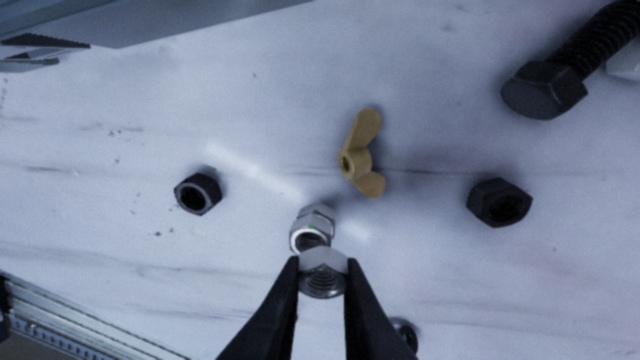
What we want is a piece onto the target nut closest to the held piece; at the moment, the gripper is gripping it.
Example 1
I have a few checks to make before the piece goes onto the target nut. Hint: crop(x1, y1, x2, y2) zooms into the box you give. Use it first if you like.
crop(260, 200, 380, 320)
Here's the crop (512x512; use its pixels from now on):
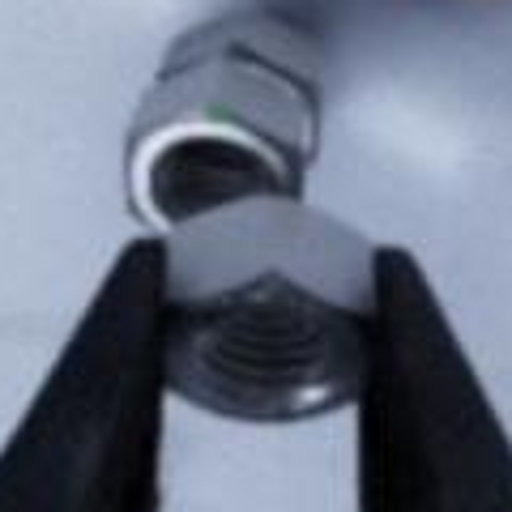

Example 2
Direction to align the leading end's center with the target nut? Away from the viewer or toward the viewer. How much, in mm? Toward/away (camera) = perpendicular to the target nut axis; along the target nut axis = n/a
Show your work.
Leading end at (267, 265), target nut at (210, 189)
Gap along the axis ≈ 12.3 mm
Pushed straight on, it lands at (277, 192)
Its miss has a component of 9.9 px toward the viewer
Scale that way ≈ 6.01 px/mm
Offset = 9.9 / 6.01 = 1.6 mm
So: 1.6 mm away

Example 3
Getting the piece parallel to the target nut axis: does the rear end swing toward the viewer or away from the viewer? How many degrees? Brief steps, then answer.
Leading end at (267, 265)
10 mm back along its center line: (265, 345)
If it were straight, that would be at (257, 337)
The difference has a component of 7.0 px away from the viewer
At about 6.7 px/mm, that's 7.0 / 6.7 = 1.0 mm
Its rear end leans asin(1.0 / 10) = 6° that way, so its leading end points toward the viewer
So: 6 degrees toward

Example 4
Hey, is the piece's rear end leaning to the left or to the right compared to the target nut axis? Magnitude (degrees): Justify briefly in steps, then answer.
Leading end at (267, 265)
10 mm back along its center line: (265, 345)
If it were straight, that would be at (257, 337)
The difference has a component of 9.3 px to the right
At about 9.43 px/mm, that's 9.3 / 9.43 = 1.0 mm
Its rear end leans asin(1.0 / 10) = 6° that way, so its leading end points to the left
So: 6 degrees right
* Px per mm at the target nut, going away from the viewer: 6.0
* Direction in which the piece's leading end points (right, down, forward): [0.03, -0.51, 0.86]
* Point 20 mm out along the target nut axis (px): (180, 314)
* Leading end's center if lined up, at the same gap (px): (193, 261)
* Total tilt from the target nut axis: 8 degrees
